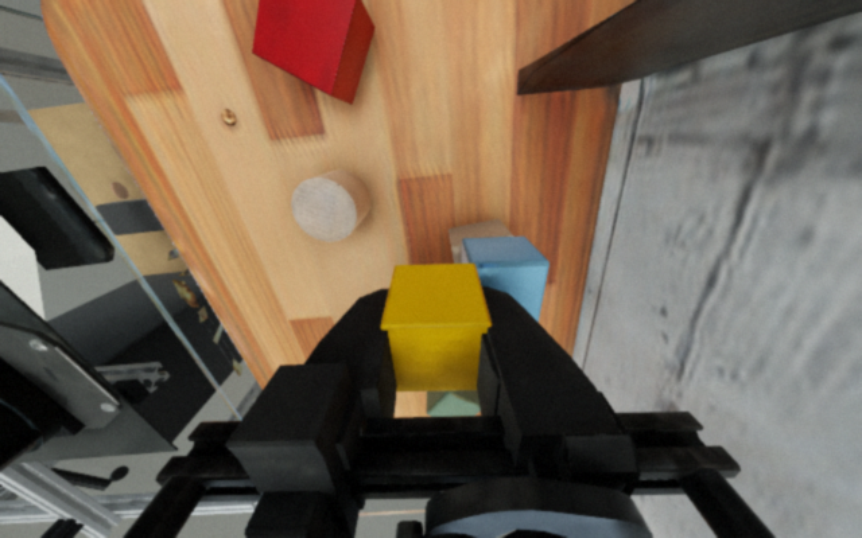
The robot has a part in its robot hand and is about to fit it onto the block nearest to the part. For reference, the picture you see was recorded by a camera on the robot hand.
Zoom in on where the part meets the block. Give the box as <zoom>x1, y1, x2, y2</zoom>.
<zoom>210, 30, 650, 470</zoom>
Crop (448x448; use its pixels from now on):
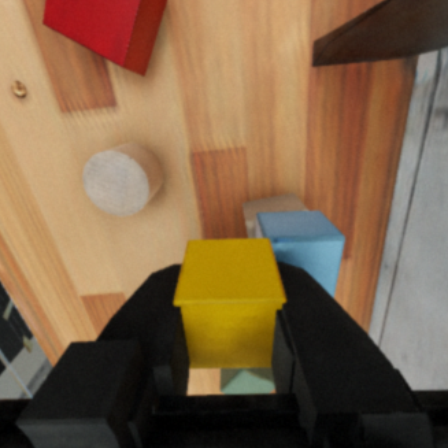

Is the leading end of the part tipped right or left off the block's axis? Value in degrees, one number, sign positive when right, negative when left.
1
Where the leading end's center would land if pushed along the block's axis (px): (228, 265)
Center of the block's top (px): (298, 305)
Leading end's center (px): (228, 270)
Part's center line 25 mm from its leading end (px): (230, 325)

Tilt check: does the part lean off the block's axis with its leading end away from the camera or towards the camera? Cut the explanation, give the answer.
Towards

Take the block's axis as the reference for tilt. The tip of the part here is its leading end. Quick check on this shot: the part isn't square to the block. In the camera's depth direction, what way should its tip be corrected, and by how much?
Away from the camera, 5°
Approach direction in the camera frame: [0.00, -0.45, 0.89]

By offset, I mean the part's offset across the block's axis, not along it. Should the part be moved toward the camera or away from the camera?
away from the camera

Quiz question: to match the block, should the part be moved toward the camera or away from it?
Away from it
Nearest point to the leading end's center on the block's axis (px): (300, 310)
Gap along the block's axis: 3.4 mm

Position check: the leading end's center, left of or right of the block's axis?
Left

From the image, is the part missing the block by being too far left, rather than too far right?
Yes

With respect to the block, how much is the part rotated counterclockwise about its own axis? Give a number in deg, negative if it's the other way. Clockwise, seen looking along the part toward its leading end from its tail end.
0
